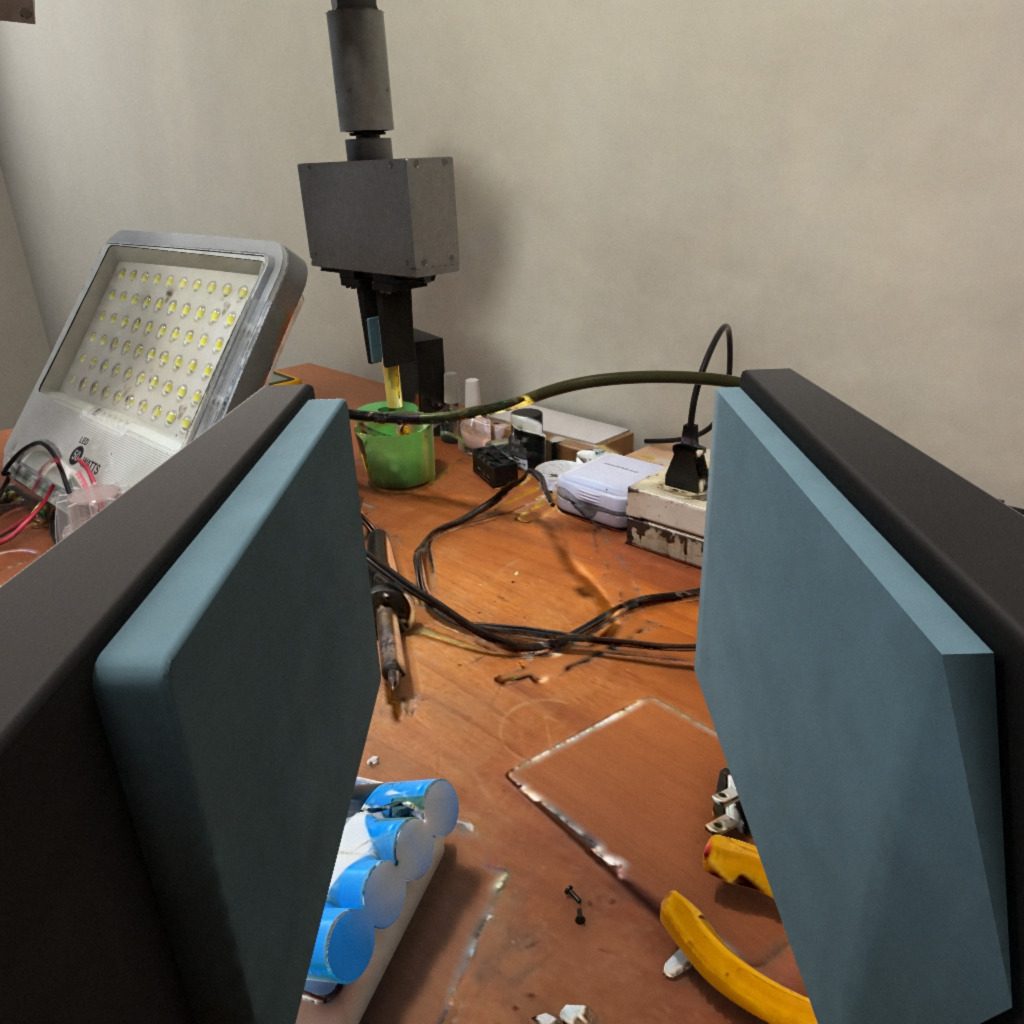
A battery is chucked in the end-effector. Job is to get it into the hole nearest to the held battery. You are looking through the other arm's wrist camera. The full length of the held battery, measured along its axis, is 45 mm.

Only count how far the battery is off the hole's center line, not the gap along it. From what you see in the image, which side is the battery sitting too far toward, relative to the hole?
The right

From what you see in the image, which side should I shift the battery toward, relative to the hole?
The left

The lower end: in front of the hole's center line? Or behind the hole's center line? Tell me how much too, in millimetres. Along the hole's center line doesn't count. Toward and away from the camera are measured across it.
Can't tell exactly from this view: probably between 5.0 mm in front and 8.0 mm behind. A closer look or another angle would help.

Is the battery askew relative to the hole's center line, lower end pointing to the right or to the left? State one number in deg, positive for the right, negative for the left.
1.0

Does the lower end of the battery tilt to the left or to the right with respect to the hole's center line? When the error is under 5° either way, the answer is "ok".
ok

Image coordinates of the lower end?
[394, 406]

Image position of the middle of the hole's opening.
[386, 409]

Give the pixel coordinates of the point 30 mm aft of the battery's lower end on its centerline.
[391, 373]

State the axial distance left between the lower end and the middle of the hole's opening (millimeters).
1.3 mm

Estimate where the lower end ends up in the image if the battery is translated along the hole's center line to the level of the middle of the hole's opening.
[395, 407]
